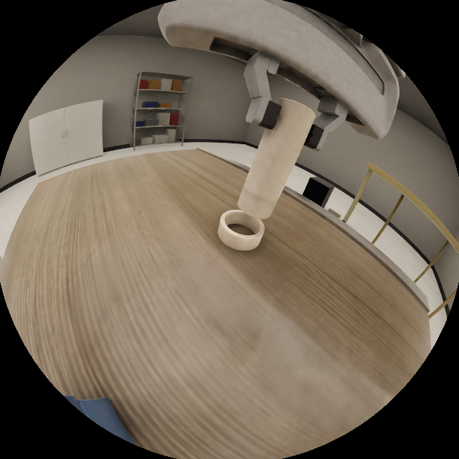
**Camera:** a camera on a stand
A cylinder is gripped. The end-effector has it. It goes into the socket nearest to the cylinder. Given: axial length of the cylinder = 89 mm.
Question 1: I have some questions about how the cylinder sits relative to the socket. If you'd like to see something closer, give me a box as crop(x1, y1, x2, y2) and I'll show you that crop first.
crop(150, 100, 340, 290)
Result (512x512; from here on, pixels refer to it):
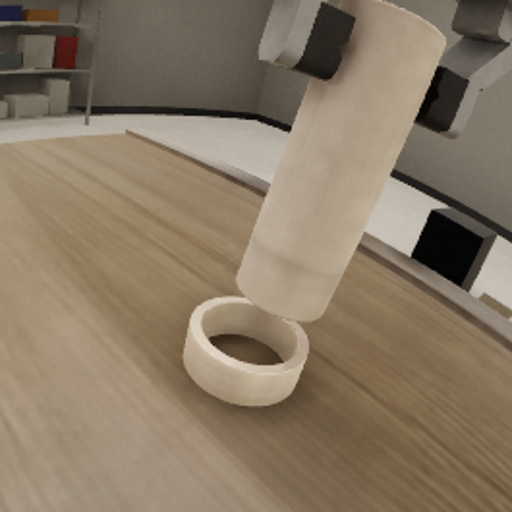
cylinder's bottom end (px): (280, 294)

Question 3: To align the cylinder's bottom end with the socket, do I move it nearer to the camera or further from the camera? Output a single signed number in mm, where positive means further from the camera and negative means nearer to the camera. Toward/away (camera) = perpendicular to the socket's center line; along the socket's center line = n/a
-2.1
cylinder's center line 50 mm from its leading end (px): (344, 143)
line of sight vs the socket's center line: 56 deg
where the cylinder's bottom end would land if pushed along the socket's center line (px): (267, 332)

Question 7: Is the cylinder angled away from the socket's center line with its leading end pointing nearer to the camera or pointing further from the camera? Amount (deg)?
nearer, 3 deg
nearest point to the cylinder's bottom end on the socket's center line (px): (262, 292)
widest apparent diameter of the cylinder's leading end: 94 px
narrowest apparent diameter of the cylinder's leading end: 41 px
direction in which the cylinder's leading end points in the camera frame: [-0.29, 0.76, 0.58]
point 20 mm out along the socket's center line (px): (266, 278)
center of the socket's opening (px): (250, 331)

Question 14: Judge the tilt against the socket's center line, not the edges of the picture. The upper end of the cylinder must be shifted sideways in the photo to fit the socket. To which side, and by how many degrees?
Left, 5°

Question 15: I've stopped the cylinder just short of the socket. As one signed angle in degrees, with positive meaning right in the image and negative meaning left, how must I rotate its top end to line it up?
-5°
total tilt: 6 deg
